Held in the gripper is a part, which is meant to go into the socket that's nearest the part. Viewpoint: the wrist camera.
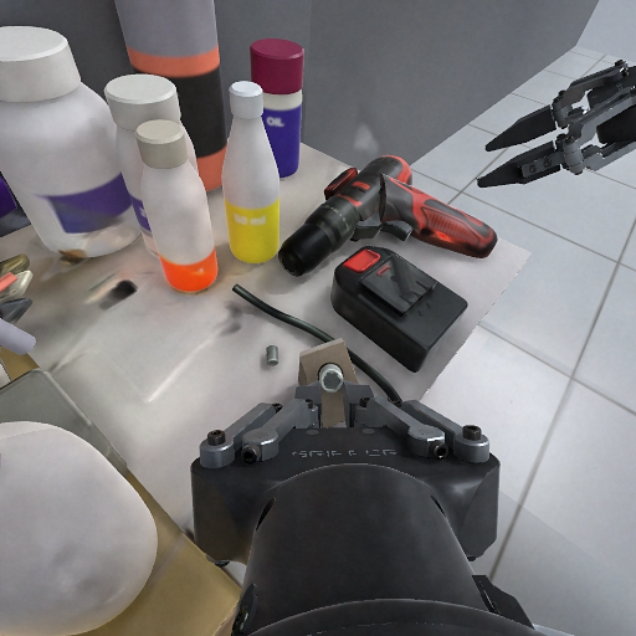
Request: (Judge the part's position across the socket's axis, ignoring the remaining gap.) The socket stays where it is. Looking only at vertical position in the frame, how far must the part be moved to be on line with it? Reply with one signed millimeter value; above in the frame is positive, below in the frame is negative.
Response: -1.5 mm
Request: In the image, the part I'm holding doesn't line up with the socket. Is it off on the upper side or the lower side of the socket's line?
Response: upper
